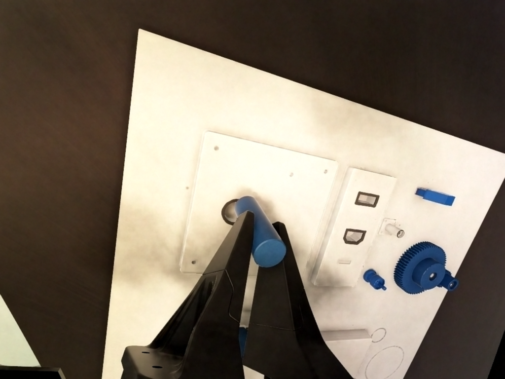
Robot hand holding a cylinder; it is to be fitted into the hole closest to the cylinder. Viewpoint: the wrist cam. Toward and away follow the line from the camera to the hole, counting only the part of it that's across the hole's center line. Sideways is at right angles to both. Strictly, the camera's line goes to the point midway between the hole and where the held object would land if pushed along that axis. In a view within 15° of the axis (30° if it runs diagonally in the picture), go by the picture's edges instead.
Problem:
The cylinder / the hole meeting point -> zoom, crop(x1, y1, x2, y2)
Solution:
crop(160, 120, 310, 270)
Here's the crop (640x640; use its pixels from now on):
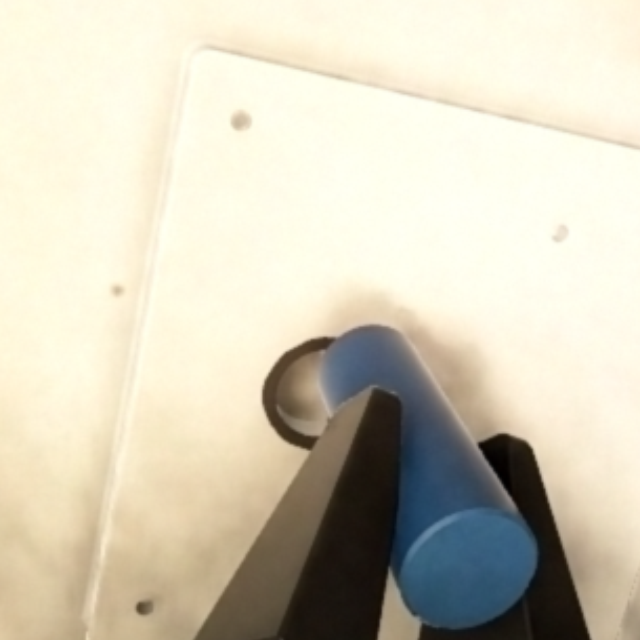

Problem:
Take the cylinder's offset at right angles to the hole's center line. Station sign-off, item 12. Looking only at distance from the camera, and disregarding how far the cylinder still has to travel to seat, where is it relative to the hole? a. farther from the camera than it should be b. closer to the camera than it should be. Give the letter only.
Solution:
b

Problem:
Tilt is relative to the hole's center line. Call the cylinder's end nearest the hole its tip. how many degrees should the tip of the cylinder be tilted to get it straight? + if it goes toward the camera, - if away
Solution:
-5°

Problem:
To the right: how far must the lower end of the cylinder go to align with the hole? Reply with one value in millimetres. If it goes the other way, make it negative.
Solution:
-8.4

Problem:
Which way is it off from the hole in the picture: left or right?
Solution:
Right
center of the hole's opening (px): [323, 395]
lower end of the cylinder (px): [367, 371]
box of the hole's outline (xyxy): [276, 350, 369, 438]
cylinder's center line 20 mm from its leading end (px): [401, 437]
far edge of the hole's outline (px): [344, 431]

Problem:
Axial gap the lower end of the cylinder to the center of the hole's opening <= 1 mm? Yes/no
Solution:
no
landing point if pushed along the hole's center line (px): [336, 322]
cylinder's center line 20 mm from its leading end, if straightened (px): [402, 423]
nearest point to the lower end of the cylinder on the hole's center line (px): [351, 452]
